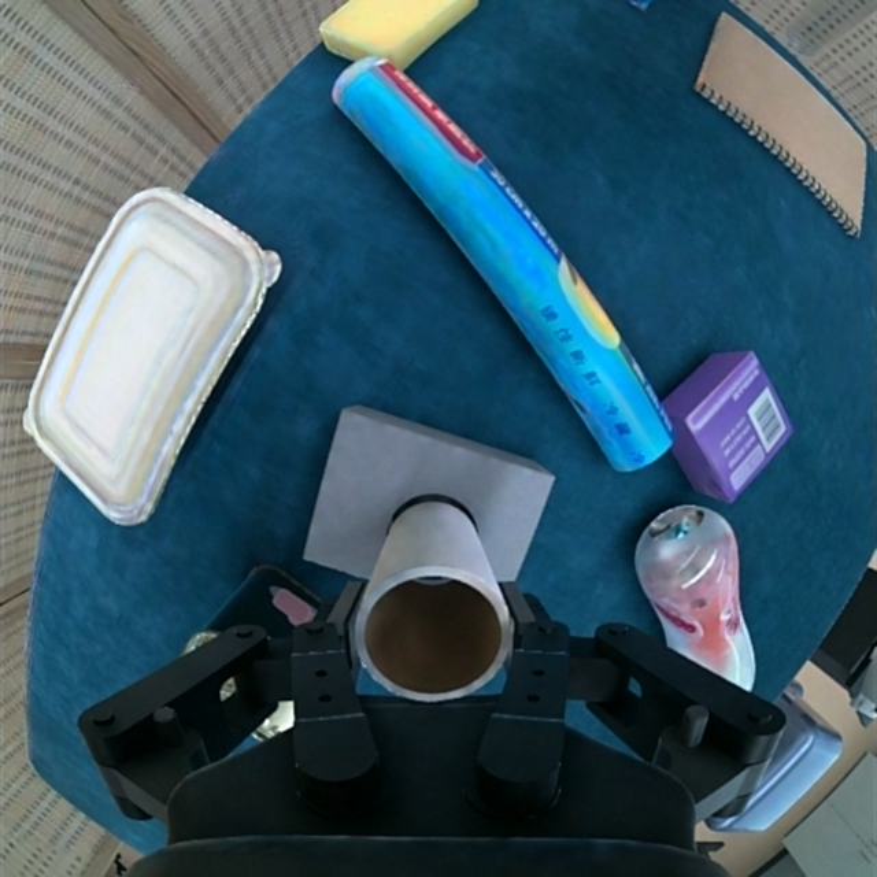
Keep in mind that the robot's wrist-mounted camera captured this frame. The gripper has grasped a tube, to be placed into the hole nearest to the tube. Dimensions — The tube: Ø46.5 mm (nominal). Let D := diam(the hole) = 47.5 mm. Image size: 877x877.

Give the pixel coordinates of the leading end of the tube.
[432, 547]
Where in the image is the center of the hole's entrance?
[432, 538]
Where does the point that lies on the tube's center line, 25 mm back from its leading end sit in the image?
[432, 563]
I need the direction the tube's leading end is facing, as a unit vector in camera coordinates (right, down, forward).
[-0.01, -0.03, 1.00]
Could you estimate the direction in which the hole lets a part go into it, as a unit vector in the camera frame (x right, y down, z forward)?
[-0.01, -0.12, 0.99]
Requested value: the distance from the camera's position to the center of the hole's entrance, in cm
22.1 cm
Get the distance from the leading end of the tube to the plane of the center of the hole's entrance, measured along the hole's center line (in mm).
5 mm
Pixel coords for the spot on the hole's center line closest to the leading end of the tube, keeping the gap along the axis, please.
[432, 541]
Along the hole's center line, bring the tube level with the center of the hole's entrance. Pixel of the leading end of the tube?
[432, 544]
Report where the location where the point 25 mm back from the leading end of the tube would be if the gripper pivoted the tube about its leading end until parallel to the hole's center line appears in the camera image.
[432, 567]
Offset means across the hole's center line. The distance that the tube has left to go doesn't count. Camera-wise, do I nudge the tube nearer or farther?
nearer
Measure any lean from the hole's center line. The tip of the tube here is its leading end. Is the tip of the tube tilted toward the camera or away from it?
away
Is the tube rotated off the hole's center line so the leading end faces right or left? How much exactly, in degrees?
0.0°
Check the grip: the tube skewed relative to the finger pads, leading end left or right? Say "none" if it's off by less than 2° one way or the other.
none
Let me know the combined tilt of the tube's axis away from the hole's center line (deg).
5.1°
